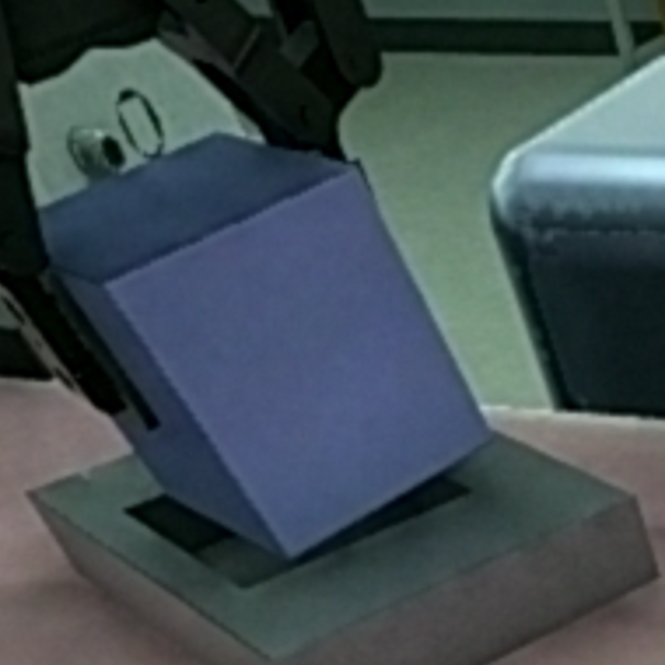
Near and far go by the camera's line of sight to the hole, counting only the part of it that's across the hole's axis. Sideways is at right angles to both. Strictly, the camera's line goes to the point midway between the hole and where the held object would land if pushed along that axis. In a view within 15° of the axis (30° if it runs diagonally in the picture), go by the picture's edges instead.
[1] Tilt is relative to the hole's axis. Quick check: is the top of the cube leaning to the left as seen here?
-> Yes.

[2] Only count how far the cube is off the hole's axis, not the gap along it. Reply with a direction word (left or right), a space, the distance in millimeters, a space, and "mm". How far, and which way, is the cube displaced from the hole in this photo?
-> right 11.7 mm

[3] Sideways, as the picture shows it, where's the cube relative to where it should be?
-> Too far right
